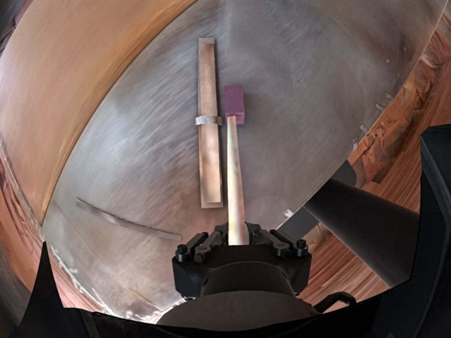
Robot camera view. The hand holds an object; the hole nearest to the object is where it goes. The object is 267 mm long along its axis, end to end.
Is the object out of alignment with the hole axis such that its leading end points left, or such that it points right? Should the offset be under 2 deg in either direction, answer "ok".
ok

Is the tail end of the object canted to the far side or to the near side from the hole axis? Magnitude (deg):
near side, 9 deg

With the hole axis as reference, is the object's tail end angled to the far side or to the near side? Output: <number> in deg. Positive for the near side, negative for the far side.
9

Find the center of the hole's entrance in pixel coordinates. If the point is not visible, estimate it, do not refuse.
(236, 115)

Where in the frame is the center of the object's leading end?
(231, 116)

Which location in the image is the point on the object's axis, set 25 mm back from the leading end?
(232, 129)

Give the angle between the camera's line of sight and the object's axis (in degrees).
52 deg

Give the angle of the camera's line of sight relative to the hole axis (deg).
61 deg

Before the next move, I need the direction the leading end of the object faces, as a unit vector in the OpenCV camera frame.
[-0.02, -0.92, 0.39]

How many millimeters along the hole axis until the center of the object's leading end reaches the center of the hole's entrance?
1 mm

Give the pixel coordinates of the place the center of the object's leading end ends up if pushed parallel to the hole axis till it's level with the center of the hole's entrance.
(231, 115)

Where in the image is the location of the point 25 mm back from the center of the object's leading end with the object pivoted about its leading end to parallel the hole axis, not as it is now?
(232, 131)
